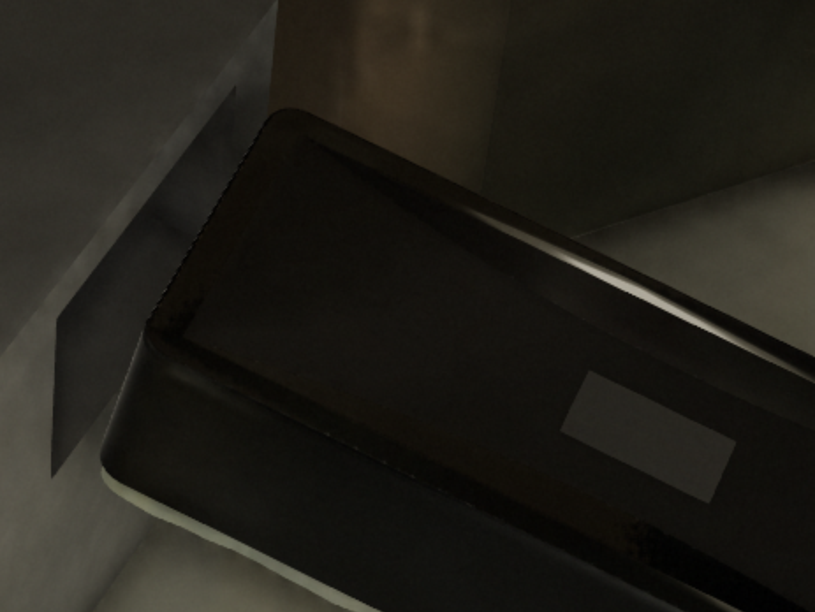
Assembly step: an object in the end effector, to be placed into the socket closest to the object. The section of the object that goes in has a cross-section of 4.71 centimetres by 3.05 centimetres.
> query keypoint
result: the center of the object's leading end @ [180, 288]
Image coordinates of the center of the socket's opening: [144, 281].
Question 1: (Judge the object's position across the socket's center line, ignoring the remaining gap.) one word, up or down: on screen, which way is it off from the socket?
up

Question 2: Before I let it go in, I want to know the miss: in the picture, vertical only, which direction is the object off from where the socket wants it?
Up

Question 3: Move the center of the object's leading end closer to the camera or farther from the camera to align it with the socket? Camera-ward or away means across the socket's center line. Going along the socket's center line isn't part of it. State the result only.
farther

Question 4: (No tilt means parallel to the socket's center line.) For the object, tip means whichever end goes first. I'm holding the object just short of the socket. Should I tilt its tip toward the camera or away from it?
Away from the camera.

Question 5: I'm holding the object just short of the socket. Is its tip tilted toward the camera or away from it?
Toward the camera.

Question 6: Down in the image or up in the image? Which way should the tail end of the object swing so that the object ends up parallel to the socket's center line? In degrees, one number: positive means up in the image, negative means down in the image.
3

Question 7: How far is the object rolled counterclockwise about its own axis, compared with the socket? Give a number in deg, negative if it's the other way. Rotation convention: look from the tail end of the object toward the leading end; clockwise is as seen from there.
0

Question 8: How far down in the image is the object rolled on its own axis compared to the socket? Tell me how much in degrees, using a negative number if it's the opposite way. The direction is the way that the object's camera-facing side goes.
0
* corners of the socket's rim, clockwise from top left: [237, 82], [223, 247], [50, 481], [55, 319]
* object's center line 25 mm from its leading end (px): [355, 374]
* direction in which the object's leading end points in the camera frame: [-0.89, -0.44, 0.08]
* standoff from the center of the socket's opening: 6 mm
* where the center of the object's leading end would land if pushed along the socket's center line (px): [139, 270]
